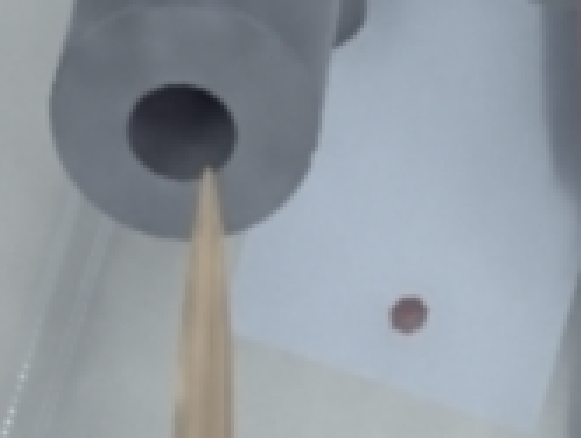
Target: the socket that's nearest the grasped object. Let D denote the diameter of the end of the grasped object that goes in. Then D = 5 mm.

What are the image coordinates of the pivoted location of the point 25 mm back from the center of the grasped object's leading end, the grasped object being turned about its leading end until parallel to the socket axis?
[164, 398]
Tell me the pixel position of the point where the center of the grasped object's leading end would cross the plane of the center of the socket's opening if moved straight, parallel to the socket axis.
[220, 104]
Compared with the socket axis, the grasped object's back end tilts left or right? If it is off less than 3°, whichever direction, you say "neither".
right
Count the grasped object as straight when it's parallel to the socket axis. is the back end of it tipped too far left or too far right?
right
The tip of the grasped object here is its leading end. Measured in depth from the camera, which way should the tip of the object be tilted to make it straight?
Away from the camera
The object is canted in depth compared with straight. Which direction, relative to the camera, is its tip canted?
Toward the camera
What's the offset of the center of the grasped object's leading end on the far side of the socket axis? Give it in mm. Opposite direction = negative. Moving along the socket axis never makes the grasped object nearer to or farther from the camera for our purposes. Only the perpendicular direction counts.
-4
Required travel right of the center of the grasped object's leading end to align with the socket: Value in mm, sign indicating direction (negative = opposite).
-3
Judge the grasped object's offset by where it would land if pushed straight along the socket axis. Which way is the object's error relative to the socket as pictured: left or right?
Right
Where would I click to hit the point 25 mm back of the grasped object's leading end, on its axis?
[204, 432]
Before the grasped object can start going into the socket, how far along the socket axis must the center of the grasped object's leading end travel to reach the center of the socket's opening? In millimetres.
7 mm
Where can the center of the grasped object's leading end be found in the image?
[209, 164]
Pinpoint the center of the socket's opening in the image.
[181, 134]
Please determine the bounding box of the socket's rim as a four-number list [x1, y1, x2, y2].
[127, 83, 237, 180]
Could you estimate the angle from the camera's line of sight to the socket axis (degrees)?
41°
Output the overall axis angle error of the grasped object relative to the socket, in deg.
12°
